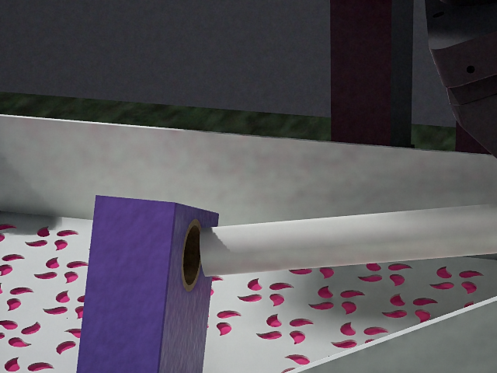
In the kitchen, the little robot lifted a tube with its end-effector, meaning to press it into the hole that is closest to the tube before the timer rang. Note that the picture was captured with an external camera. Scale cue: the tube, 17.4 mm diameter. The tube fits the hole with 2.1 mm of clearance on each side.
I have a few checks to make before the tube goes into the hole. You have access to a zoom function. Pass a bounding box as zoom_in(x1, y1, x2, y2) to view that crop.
zoom_in(180, 150, 390, 360)
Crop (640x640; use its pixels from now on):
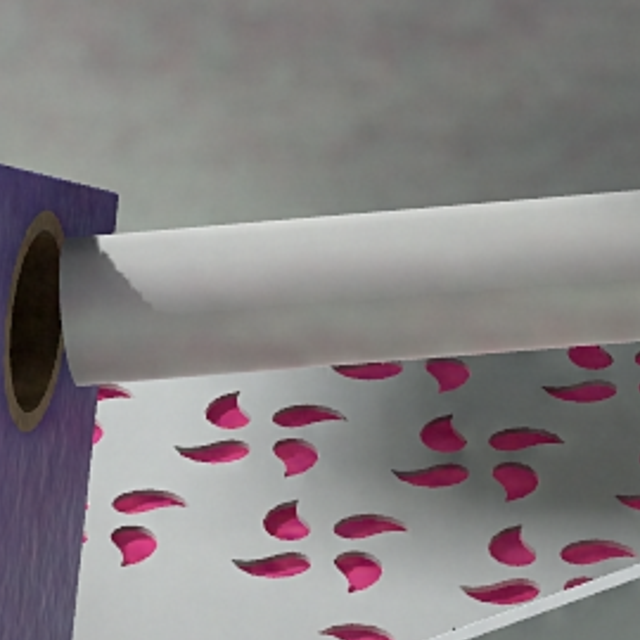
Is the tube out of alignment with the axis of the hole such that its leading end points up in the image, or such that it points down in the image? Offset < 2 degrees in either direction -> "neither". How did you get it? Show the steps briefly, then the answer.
Leading end at [72, 312]
50 mm back along its center line: [495, 277]
If it were straight, that would be at [488, 354]
The difference has a component of 77.2 px up in the image
At about 8.63 px/mm, that's 77.2 / 8.63 = 8.9 mm
Its tail end leans asin(8.9 / 50) = 10° that way, so its leading end points down in the image
Answer: Down
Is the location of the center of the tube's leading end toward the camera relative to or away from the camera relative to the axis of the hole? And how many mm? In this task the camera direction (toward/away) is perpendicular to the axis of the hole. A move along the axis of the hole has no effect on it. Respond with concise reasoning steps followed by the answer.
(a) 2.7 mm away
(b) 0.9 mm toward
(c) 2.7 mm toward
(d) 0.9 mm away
Leading end at [72, 312], hole at [37, 321]
Gap along the axis ≈ 5.0 mm
Pushed straight in, it lands at [32, 308]
Its miss has a component of 6.2 px toward the camera
Scale that way ≈ 2.33 px/mm
Offset = 6.2 / 2.33 = 2.7 mm
Answer: c
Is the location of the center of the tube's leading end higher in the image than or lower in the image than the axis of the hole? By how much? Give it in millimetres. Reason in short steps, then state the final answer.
Leading end at [72, 312], hole at [37, 321]
Gap along the axis ≈ 5.0 mm
Pushed straight in, it lands at [32, 308]
Its miss has a component of 12.8 px up in the image
Scale that way ≈ 8.45 px/mm
Offset = 12.8 / 8.45 = 1.5 mm
Answer: Higher, 1.5 mm
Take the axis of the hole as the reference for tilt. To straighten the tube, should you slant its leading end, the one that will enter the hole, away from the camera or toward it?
away
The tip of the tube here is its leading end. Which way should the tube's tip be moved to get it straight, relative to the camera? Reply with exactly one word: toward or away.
away
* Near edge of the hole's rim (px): [11, 318]
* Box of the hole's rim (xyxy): [9, 229, 63, 412]
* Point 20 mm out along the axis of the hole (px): [199, 337]
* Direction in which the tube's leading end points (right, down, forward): [-0.99, 0.09, 0.13]
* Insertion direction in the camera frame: [-0.97, -0.09, 0.24]
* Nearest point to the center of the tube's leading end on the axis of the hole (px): [77, 325]
